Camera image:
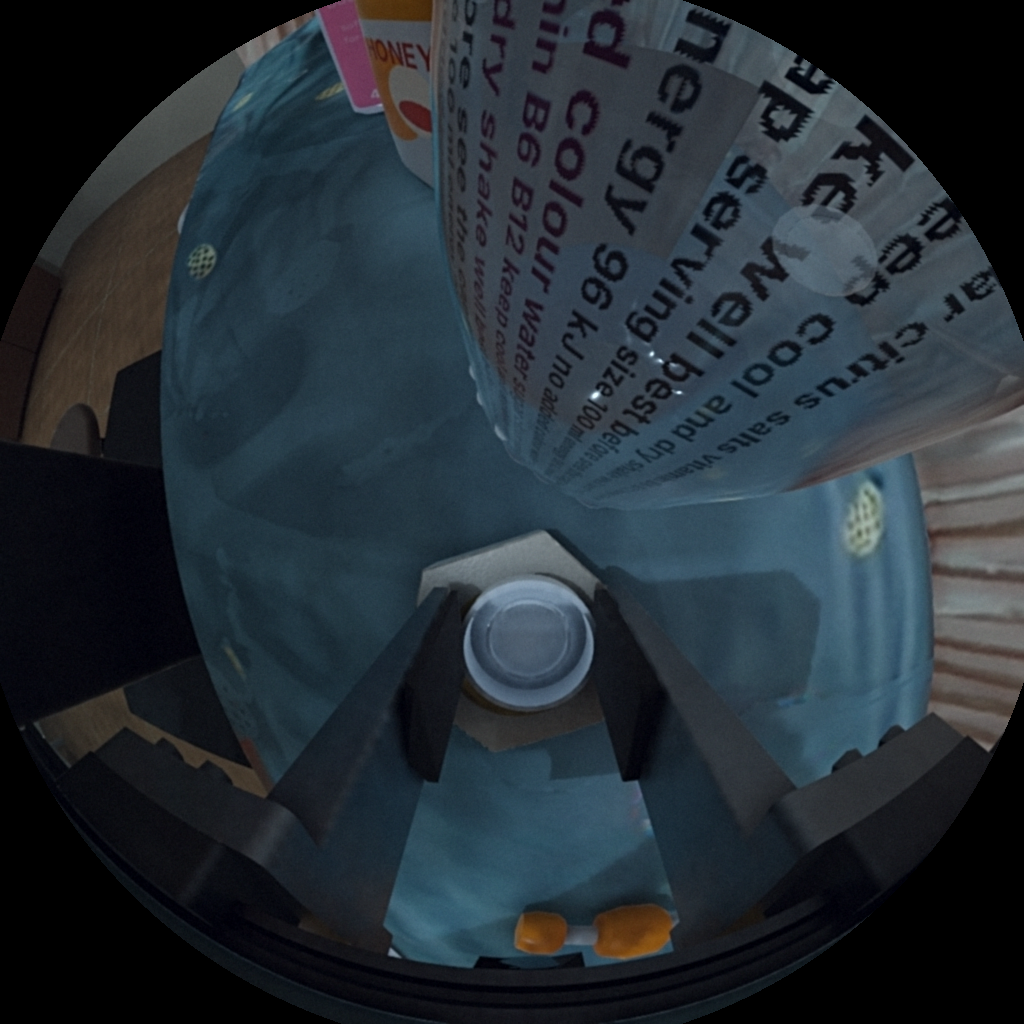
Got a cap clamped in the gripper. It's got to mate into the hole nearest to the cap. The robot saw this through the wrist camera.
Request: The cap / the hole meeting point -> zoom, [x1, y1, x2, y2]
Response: [350, 490, 650, 790]
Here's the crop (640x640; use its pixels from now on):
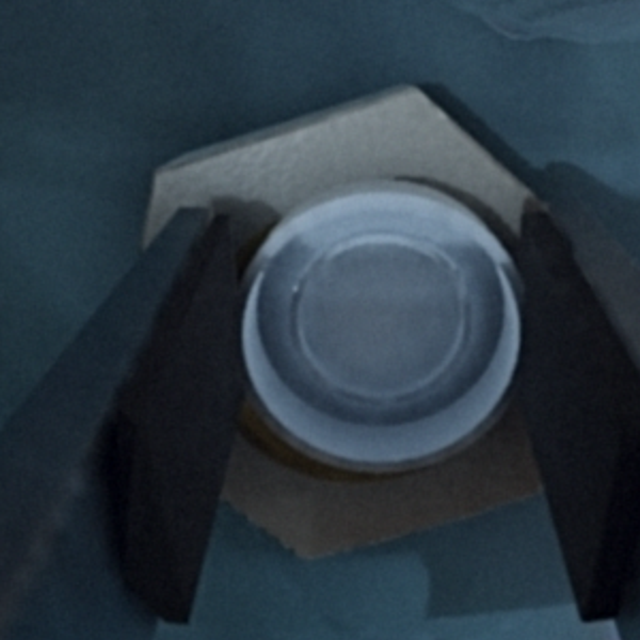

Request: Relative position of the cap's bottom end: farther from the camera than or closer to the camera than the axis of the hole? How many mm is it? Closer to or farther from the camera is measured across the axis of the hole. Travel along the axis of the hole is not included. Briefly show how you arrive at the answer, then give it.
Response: Leading end at (380, 310), hole at (356, 350)
Gap along the axis ≈ 0.6 mm
Pushed straight in, it lands at (380, 308)
Its miss has a component of 40.2 px closer to the camera
Scale that way ≈ 7.24 px/mm
Offset = 40.2 / 7.24 = 5.6 mm
Answer: Closer, 5.6 mm

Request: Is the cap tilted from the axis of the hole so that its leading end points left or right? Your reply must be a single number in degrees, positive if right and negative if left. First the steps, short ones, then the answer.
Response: Leading end at (380, 310)
10 mm back along its center line: (381, 335)
If it were straight, that would be at (383, 336)
The difference has a component of 2.3 px left
At about 8.75 px/mm, that's 2.3 / 8.75 = 0.3 mm
Its back end leans asin(0.3 / 10) = 2° that way, so its leading end points right
Answer: 2
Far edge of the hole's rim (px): (364, 472)
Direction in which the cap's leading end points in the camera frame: [0.03, 0.04, 1.00]
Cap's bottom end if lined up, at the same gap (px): (356, 352)
